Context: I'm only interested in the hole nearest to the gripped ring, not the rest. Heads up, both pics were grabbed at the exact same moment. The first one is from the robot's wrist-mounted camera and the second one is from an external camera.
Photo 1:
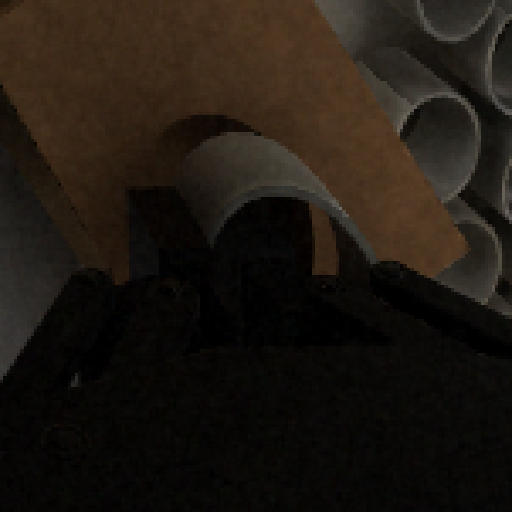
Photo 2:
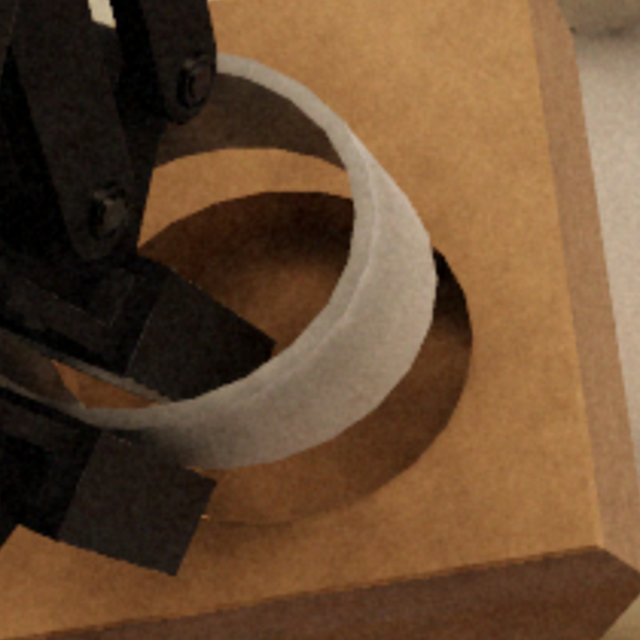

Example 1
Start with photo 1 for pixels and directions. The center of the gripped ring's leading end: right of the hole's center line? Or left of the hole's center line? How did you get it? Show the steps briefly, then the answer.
Leading end at (255, 241), hole at (225, 223)
Gap along the axis ≈ 8.9 mm
Pushed straight in, it lands at (238, 215)
Its miss has a component of 13.6 px right
Scale that way ≈ 5.9 px/mm
Offset = 13.6 / 5.9 = 2.3 mm
Final answer: Right
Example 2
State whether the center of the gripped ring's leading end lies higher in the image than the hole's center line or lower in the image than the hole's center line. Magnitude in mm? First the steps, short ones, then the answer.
Leading end at (255, 241), hole at (225, 223)
Gap along the axis ≈ 8.9 mm
Pushed straight in, it lands at (238, 215)
Its miss has a component of 8.1 px up in the image
Scale that way ≈ 6.47 px/mm
Offset = 8.1 / 6.47 = 1.3 mm
Final answer: Higher, 1.3 mm
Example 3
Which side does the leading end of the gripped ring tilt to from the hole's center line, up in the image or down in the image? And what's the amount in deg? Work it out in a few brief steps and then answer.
Leading end at (255, 241)
10 mm back along its center line: (278, 277)
If it were straight, that would be at (277, 275)
The difference has a component of 1.9 px down in the image
At about 7.26 px/mm, that's 1.9 / 7.26 = 0.3 mm
Its rear end leans asin(0.3 / 10) = 2° that way, so its leading end points up in the image
Final answer: Up, 2 degrees
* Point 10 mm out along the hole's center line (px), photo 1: (243, 254)
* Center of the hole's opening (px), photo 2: (268, 354)
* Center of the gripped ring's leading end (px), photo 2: (227, 298)
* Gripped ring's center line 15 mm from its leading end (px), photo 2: (153, 246)
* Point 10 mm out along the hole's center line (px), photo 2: (223, 327)
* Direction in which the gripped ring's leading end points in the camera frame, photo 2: [0.24, 0.16, 0.96]
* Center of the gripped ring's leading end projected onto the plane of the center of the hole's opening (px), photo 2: (266, 324)
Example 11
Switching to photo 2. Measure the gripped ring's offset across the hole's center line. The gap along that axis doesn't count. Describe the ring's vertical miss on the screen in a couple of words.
Too far up
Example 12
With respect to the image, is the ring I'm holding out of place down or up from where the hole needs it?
up
